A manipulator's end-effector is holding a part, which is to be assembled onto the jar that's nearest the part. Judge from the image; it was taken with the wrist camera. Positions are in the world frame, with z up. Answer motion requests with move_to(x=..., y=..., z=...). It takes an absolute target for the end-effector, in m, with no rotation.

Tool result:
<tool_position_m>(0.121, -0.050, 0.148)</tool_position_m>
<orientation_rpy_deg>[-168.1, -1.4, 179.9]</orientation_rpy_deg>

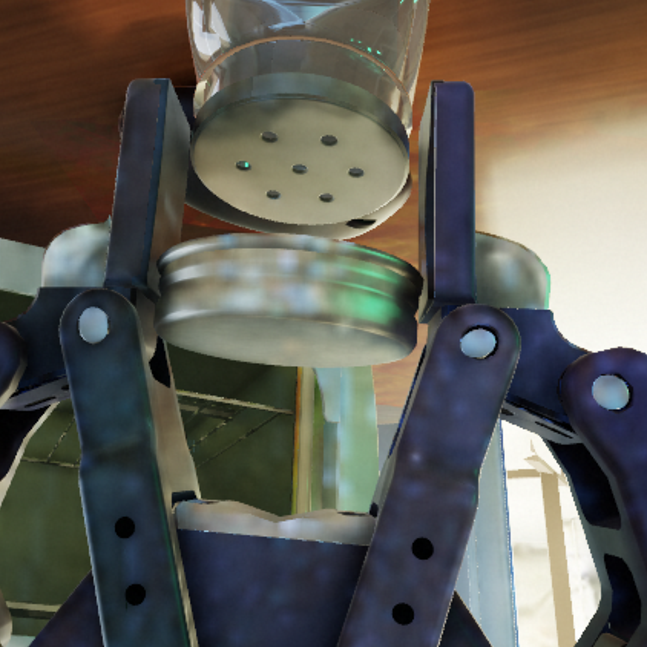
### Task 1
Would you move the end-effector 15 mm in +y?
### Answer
move_to(x=0.121, y=-0.035, z=0.148)

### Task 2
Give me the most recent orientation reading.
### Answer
[-168.1, -1.4, 179.9]

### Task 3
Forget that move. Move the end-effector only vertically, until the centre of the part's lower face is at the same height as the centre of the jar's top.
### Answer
move_to(x=0.121, y=-0.050, z=0.124)
